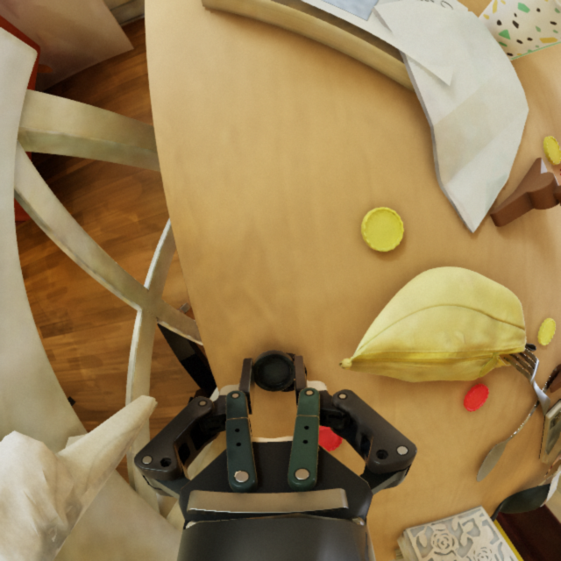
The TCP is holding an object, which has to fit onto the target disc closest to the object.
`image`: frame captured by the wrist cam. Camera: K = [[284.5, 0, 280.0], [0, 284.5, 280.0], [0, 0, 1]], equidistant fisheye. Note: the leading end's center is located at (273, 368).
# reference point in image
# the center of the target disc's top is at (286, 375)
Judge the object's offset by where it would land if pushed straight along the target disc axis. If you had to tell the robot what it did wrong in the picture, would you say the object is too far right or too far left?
I'd say it's too far left.

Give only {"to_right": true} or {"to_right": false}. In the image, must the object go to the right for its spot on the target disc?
{"to_right": true}

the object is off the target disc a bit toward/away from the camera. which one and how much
toward, 8.0 mm

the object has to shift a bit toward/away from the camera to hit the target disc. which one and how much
away, 8.0 mm

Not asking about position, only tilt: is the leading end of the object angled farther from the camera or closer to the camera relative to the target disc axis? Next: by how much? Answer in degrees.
0°

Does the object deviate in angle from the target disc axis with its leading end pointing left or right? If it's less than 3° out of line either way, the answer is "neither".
neither
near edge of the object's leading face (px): (272, 349)
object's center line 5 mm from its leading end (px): (274, 372)
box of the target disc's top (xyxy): [265, 356, 306, 392]
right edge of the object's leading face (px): (295, 367)
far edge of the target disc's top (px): (287, 392)
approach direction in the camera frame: [-0.04, -0.19, 0.98]
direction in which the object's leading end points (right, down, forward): [-0.05, -0.19, 0.98]
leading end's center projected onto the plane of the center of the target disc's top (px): (273, 366)
